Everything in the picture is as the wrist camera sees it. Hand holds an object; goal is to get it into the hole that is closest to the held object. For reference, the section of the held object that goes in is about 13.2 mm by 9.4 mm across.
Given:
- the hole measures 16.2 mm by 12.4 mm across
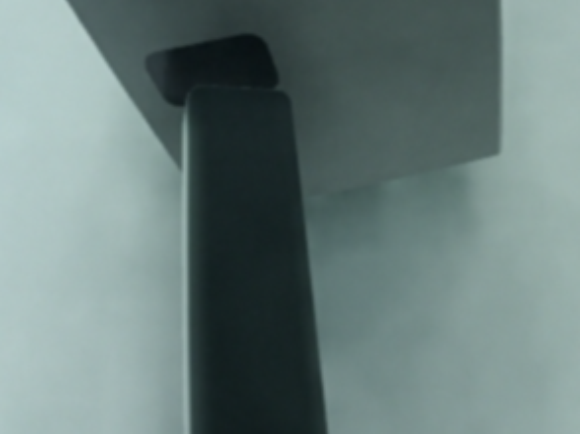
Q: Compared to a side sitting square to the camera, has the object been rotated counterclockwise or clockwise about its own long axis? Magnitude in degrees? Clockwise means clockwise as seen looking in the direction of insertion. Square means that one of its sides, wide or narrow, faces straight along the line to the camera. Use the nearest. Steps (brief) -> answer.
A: Across its leading end, its midline runs from [185, 99] to [285, 103]
Square to the camera, that would run from [185, 104] to [286, 99]
So it's rolled about 8° clockwise
Final answer: Clockwise, 8°
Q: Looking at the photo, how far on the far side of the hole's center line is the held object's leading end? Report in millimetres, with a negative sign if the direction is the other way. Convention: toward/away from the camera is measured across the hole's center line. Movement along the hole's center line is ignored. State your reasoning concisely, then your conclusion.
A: Leading end at [235, 102], hole at [212, 72]
Gap along the axis ≈ 3.4 mm
Pushed straight in, it lands at [235, 81]
Its miss has a component of 9.2 px to the far side
Scale that way ≈ 4.65 px/mm
Offset = 9.2 / 4.65 = 2.0 mm
Final answer: 2.0
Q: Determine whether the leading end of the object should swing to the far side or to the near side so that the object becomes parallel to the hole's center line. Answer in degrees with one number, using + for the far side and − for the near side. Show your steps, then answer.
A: Leading end at [235, 102]
30 mm back along its center line: [247, 324]
If it were straight, that would be at [245, 325]
The difference has a component of 1.4 px to the near side
At about 2.79 px/mm, that's 1.4 / 2.79 = 0.5 mm
Its rear end leans asin(0.5 / 30) = 1° that way, so its leading end points to the far side
Final answer: -1
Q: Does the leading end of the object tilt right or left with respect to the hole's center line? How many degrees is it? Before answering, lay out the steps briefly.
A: Leading end at [235, 102]
30 mm back along its center line: [247, 324]
If it were straight, that would be at [245, 325]
The difference has a component of 2.2 px right
At about 9.6 px/mm, that's 2.2 / 9.6 = 0.2 mm
Its rear end leans asin(0.2 / 30) = 0° that way
Final answer: 0°
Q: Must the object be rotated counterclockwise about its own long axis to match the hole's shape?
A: Yes
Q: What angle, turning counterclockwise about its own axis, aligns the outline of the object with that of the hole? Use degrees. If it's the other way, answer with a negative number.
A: 23
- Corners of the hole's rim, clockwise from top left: [136, 55], [260, 30], [284, 87], [170, 109]
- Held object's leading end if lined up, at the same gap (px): [212, 93]
